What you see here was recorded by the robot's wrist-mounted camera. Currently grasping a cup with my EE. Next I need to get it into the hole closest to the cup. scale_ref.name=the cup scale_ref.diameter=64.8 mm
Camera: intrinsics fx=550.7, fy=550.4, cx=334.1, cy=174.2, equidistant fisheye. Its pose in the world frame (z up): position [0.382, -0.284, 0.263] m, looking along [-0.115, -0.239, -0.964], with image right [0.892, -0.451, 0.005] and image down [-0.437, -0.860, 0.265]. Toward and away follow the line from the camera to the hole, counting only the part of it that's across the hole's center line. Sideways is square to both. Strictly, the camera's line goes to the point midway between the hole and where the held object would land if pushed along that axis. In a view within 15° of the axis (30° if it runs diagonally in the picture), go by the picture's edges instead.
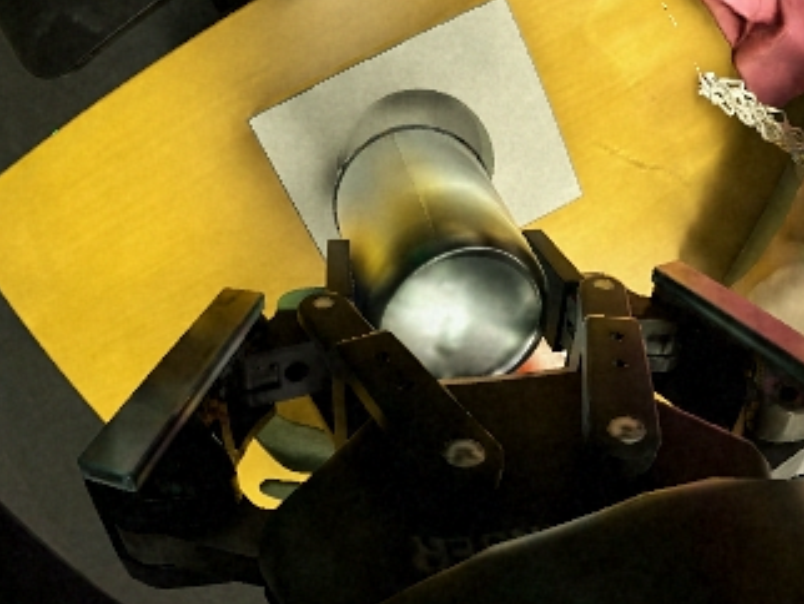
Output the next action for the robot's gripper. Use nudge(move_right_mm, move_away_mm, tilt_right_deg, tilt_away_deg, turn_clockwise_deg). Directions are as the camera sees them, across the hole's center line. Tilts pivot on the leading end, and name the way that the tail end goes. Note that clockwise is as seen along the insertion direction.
nudge(8.0, -4.9, 1, -1, 0)
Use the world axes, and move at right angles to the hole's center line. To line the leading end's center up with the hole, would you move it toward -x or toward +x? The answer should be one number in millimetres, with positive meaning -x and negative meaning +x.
-7.9
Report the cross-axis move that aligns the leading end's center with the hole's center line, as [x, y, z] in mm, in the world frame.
[7.9, 5.2, 0.0]
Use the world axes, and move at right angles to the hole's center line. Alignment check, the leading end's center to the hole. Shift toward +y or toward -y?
+y
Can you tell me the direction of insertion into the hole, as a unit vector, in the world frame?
[0.00, 0.00, -1.00]
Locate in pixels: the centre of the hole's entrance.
(417,168)
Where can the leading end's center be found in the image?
(413,203)
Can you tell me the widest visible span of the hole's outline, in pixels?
159 px
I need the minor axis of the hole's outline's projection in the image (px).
151 px
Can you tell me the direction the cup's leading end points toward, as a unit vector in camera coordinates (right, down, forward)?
[0.00, -0.29, 0.96]
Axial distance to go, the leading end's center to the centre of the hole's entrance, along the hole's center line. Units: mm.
Can't tell exactly from this far: about 11 to 36 mm. A closer look would settle it.
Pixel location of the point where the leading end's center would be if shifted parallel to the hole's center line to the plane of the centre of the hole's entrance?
(406,186)
